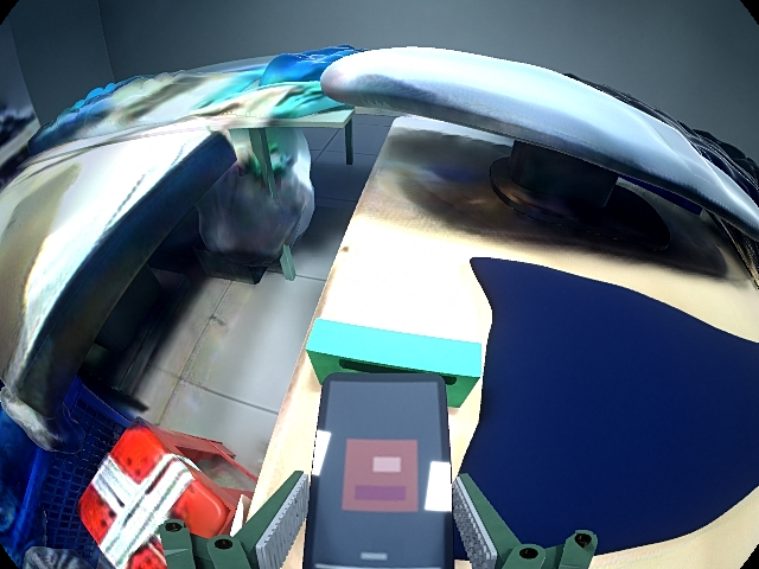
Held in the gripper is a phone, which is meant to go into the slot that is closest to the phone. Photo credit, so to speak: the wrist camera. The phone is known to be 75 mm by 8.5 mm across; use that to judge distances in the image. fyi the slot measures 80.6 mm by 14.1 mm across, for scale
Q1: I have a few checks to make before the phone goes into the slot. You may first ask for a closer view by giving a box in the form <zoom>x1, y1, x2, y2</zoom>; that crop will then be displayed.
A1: <zoom>200, 249, 520, 569</zoom>
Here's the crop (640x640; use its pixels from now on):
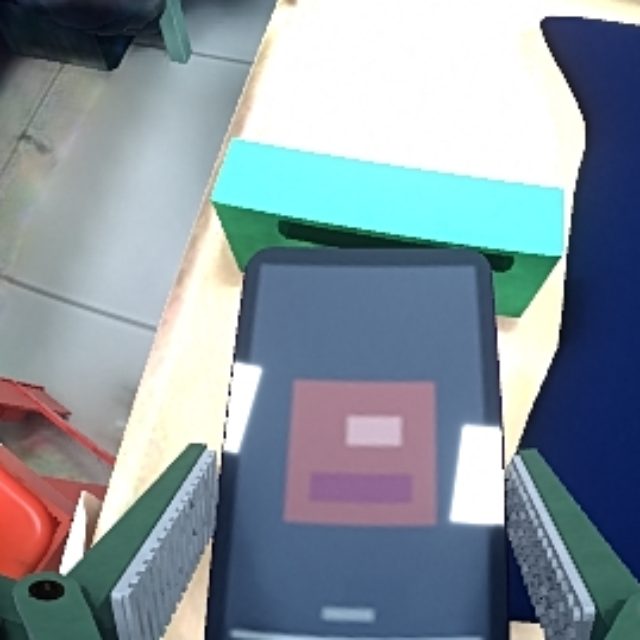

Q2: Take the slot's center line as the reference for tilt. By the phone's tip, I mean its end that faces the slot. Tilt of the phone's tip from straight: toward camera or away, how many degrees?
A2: Away, 3°

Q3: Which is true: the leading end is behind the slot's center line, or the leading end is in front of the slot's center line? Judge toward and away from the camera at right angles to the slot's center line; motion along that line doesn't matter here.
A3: in front

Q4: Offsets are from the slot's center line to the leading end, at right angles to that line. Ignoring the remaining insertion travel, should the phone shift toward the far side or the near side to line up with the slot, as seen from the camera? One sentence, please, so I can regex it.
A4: It should shift toward the far side.

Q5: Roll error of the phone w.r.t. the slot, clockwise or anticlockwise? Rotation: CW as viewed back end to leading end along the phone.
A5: anticlockwise

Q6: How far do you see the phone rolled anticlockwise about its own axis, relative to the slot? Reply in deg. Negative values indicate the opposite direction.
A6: 3
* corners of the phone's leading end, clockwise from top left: (259, 242), (477, 243), (474, 255), (263, 254)
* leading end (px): (368, 250)
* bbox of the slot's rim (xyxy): [275, 218, 517, 273]
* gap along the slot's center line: 9.1 mm
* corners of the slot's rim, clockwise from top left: (275, 218), (517, 256), (508, 273), (280, 237)
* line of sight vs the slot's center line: 65°
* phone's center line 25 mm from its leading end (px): (366, 325)
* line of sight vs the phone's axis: 63°
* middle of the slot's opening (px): (394, 248)
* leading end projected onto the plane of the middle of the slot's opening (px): (373, 225)

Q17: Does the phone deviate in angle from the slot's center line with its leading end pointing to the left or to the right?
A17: left
